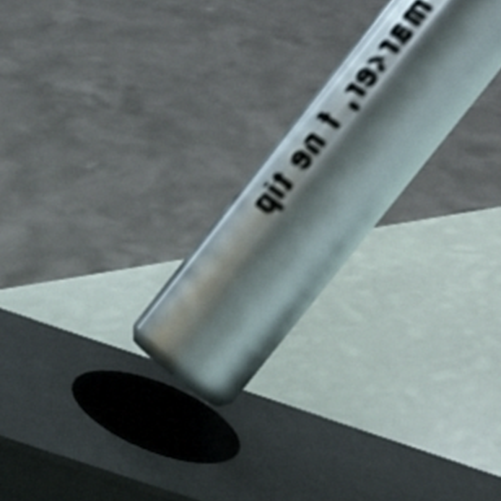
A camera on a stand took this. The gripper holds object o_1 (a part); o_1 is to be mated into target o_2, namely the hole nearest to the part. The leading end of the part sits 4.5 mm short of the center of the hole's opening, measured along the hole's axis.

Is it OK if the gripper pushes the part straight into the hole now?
Not yet. Swing the part's back end 16° left and 17° closer to the camera, pivoting on its leading end. Then push it straight in.
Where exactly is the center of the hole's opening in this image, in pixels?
(156, 415)
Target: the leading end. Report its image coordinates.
(175, 373)
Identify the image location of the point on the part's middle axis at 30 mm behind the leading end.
(401, 87)
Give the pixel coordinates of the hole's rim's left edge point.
(73, 381)
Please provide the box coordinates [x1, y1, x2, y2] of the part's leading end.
[125, 334, 224, 412]
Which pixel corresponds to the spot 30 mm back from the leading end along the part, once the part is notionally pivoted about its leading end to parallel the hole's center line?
(313, 38)
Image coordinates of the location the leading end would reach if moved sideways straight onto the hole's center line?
(175, 370)
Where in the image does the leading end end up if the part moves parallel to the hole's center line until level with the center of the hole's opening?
(156, 418)
